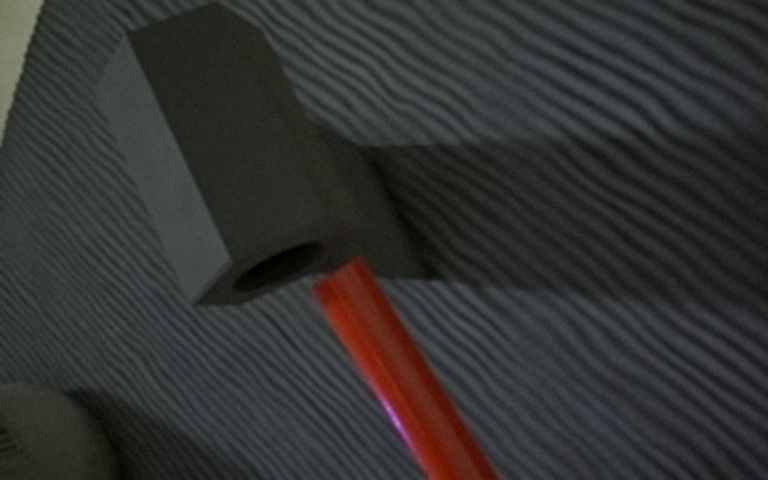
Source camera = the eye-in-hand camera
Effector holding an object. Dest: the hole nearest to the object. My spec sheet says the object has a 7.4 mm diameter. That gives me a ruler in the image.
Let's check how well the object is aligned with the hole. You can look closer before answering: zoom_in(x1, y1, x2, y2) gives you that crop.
zoom_in(90, 80, 480, 470)
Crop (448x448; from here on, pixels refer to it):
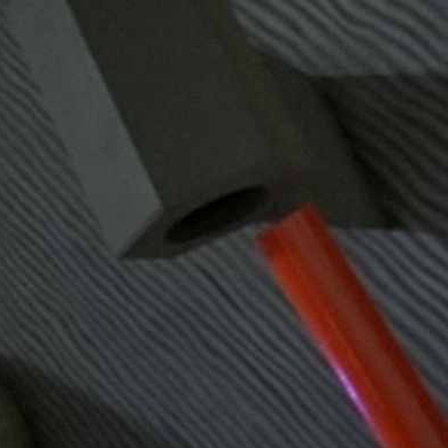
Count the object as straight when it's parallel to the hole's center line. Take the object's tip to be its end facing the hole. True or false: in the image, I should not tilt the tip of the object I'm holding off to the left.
True
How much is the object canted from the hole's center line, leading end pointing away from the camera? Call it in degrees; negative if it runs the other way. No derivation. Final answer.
-14
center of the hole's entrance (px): (218, 214)
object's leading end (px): (281, 220)
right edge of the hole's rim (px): (273, 188)
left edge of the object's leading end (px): (251, 239)
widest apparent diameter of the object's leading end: 70 px
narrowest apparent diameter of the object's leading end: 1 px
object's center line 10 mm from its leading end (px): (331, 300)
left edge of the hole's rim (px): (164, 241)
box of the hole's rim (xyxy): [163, 184, 273, 243]
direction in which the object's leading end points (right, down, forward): [-0.53, -0.85, -0.01]
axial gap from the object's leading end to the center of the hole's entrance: 3.8 mm
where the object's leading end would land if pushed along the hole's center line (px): (265, 189)
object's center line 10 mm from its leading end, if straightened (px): (323, 304)
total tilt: 15°
